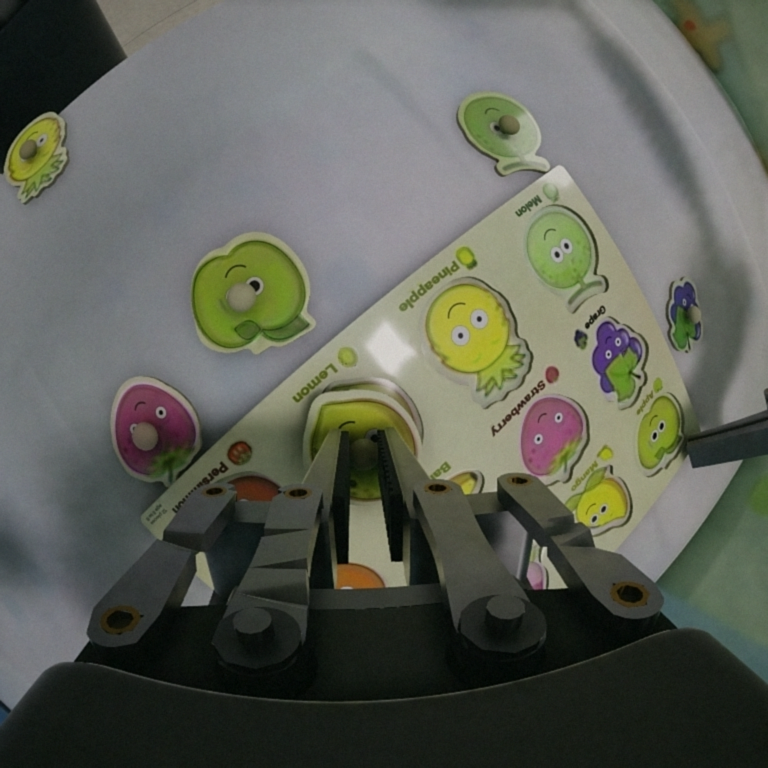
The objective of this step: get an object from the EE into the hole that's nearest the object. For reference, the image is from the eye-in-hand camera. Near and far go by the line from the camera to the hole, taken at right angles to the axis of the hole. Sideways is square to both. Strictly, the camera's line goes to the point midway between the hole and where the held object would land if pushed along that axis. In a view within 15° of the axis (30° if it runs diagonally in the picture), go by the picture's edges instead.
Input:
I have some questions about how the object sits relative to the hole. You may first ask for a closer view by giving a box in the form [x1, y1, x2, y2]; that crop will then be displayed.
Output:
[250, 300, 490, 540]
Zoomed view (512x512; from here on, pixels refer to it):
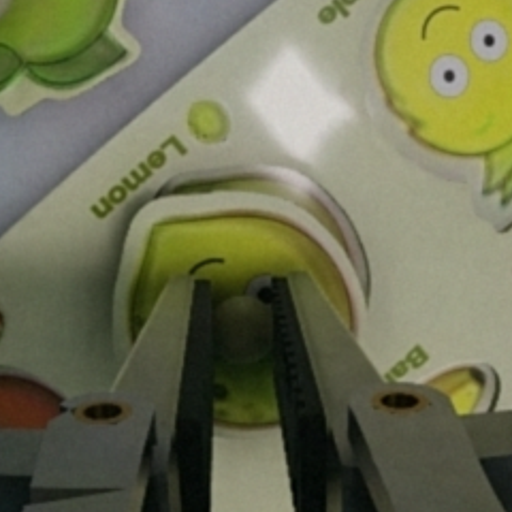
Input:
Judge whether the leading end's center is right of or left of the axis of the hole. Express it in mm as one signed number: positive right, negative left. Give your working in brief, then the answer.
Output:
Leading end at (240, 316), hole at (255, 288)
Gap along the axis ≈ 12.5 mm
Pushed straight in, it lands at (232, 302)
Its miss has a component of 26.4 px left
Scale that way ≈ 4.71 px/mm
Offset = 26.4 / 4.71 = 5.6 mm
Answer: -5.6
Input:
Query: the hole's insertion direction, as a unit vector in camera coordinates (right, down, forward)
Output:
[-0.19, -0.08, 0.98]
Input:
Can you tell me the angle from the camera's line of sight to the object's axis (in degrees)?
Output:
16
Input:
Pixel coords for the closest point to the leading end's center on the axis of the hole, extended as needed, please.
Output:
(264, 302)
